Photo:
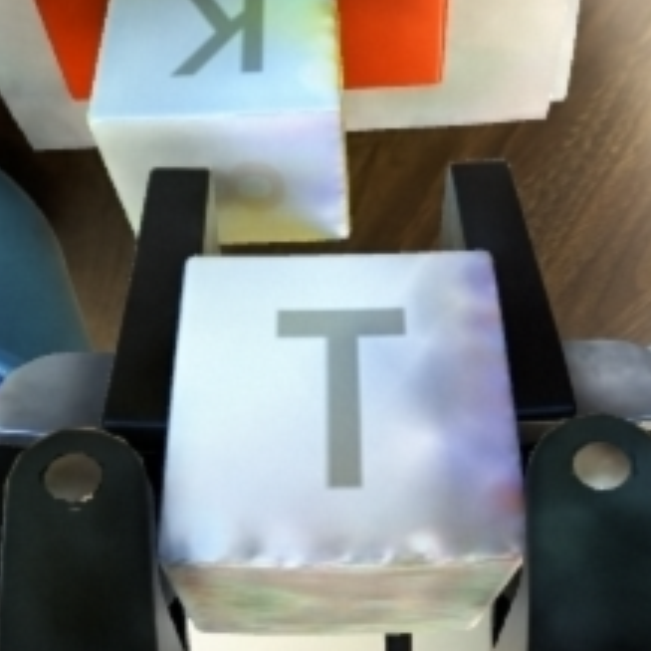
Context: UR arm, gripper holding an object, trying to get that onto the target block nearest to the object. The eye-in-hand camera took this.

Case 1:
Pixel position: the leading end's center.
(336, 329)
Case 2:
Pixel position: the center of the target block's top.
(228, 188)
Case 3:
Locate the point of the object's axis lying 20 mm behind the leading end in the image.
(338, 502)
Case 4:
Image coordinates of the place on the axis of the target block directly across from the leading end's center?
(220, 344)
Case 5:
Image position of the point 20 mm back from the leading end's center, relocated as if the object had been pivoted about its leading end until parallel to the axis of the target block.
(339, 508)
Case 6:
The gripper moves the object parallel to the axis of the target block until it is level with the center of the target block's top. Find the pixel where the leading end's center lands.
(332, 169)
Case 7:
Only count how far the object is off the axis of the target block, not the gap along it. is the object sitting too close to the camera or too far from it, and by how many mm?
too close to the camera, 4.5 mm
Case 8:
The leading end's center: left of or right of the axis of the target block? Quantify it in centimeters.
1.26 cm right
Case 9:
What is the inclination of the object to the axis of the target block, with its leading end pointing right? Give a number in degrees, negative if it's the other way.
1
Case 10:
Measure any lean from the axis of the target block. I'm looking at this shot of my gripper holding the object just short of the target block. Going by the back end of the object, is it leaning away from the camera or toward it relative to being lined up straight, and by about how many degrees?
Toward the camera, 6°
